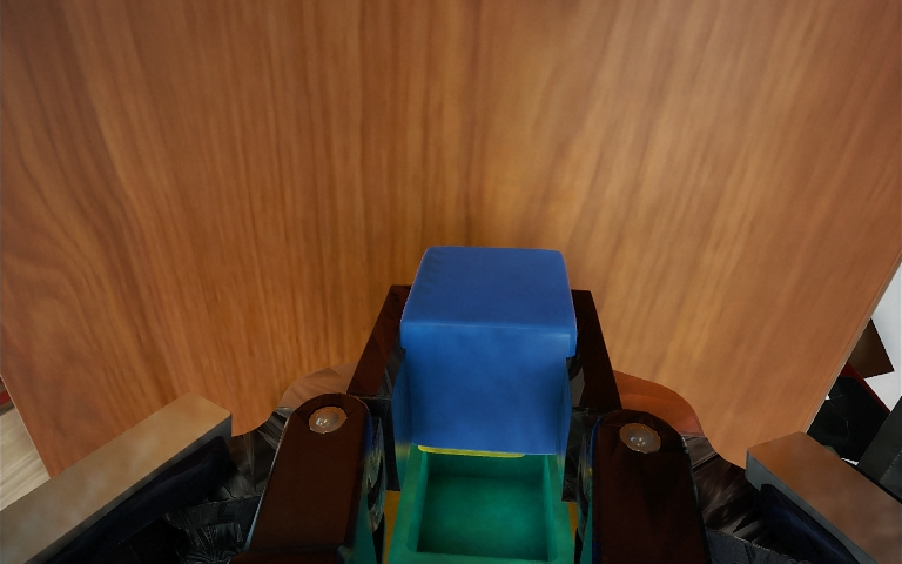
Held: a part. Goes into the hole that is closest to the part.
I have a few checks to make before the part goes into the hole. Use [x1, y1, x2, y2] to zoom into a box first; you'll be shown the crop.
[260, 84, 740, 564]
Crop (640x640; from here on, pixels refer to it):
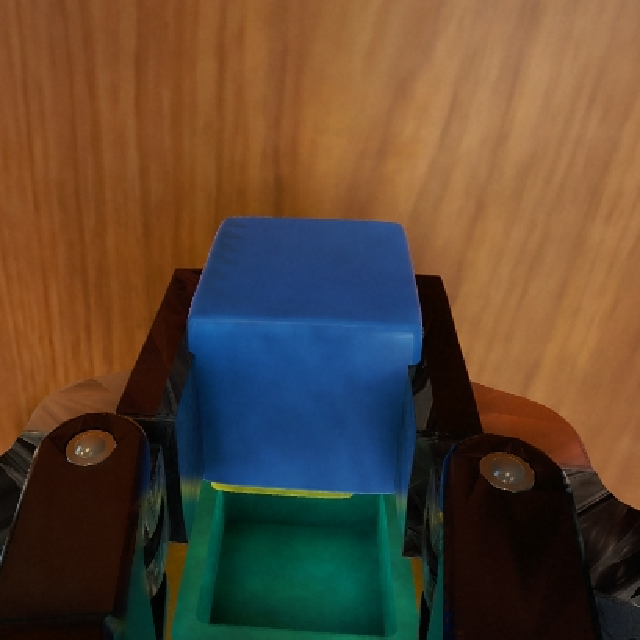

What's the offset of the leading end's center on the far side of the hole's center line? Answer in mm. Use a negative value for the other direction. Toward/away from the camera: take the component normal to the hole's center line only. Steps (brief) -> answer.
Leading end at x=302, y=420, hole at x=298, y=541
Gap along the axis ≈ 33.6 mm
Pushed straight in, it lands at x=299, y=555
Its miss has a component of 13.9 px towards the camera
Scale that way ≈ 4.45 px/mm
Offset = 13.9 / 4.45 = 3.1 mm
=> -3.1

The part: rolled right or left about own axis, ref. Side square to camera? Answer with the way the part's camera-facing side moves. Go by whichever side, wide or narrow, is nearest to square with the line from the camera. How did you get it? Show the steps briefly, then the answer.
Across its leading end, its midline runs from x=213, y=415 to x=393, y=426
Square to the camera, that would run from x=213, y=417 to x=393, y=424
So it's rolled about 2° left
=> Left

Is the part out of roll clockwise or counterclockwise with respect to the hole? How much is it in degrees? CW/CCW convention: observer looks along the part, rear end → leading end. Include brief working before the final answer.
Across its leading end, its midline runs from x=213, y=415 to x=393, y=426
Matched to the hole, that would run from x=213, y=416 to x=393, y=425
So it's rolled about 1° clockwise
=> 1 degree clockwise
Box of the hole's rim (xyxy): [194, 468, 398, 637]
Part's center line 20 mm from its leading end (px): x=305, y=321
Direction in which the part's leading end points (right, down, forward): [0.02, 0.87, 0.50]
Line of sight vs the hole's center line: 39 degrees
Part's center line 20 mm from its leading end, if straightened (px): x=304, y=319
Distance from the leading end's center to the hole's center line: 3.1 mm
